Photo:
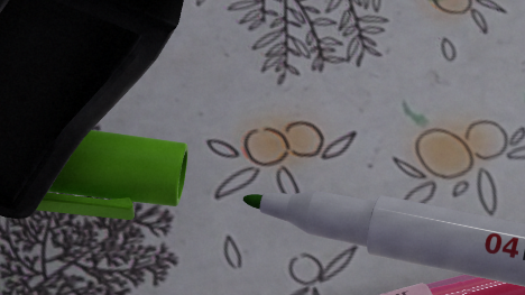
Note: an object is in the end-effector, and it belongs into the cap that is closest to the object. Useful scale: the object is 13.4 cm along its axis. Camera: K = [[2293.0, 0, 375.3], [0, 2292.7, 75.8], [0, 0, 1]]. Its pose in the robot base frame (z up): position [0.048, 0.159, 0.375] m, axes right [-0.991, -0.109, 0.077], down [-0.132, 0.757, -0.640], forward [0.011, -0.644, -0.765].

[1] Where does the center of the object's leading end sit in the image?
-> (243, 198)
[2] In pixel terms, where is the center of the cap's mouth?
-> (181, 174)
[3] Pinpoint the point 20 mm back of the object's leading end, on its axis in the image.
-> (354, 220)
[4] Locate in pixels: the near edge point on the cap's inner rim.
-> (179, 174)
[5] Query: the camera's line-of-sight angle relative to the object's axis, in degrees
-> 75°
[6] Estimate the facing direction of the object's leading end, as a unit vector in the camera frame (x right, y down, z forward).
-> [-0.96, -0.18, 0.22]
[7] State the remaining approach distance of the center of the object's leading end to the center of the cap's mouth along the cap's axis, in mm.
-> 11 mm
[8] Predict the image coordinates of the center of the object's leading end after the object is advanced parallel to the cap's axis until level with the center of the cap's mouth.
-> (177, 189)
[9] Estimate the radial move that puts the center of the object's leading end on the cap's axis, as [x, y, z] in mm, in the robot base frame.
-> [0.0, -5.3, -2.7]
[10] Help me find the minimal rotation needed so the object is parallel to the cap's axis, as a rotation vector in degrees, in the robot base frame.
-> [0, -7, 10]
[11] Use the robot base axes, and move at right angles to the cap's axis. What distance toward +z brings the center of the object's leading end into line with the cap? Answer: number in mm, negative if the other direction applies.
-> -3
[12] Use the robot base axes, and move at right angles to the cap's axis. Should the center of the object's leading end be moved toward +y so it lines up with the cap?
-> no
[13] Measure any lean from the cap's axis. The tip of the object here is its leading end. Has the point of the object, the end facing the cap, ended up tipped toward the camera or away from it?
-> Away from it
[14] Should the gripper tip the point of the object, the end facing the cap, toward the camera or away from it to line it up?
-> Toward the camera
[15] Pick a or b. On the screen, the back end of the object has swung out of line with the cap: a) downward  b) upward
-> a
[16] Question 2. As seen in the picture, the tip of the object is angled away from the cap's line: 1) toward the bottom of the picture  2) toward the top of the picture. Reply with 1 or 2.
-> 2
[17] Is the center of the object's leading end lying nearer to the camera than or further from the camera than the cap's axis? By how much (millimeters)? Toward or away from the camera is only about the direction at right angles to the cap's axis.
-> Unclear from this view: probably between 8 mm nearer and 2 mm further. A closer look or another angle would help.
